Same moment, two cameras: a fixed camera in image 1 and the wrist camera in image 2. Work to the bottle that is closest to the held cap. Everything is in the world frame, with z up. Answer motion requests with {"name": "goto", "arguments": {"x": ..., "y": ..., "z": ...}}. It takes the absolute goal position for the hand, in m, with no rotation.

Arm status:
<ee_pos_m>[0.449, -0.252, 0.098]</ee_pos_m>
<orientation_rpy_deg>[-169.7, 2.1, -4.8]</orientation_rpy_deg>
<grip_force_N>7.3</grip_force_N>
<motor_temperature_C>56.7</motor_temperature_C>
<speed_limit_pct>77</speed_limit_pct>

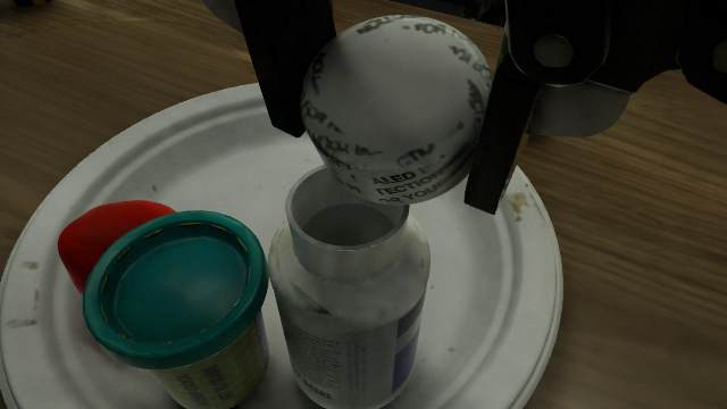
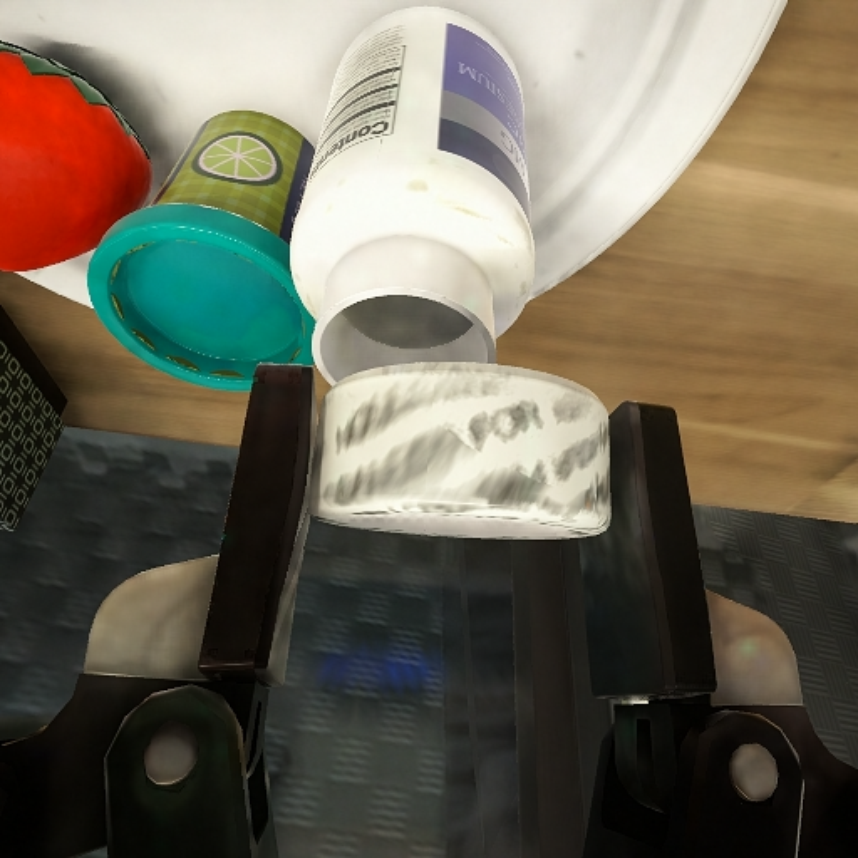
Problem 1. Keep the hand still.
{"name": "goto", "arguments": {"x": 0.449, "y": -0.252, "z": 0.098}}

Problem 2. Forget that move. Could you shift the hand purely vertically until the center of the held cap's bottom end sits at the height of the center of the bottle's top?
{"name": "goto", "arguments": {"x": 0.449, "y": -0.252, "z": 0.081}}

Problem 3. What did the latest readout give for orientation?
[-169.7, 2.1, -4.8]
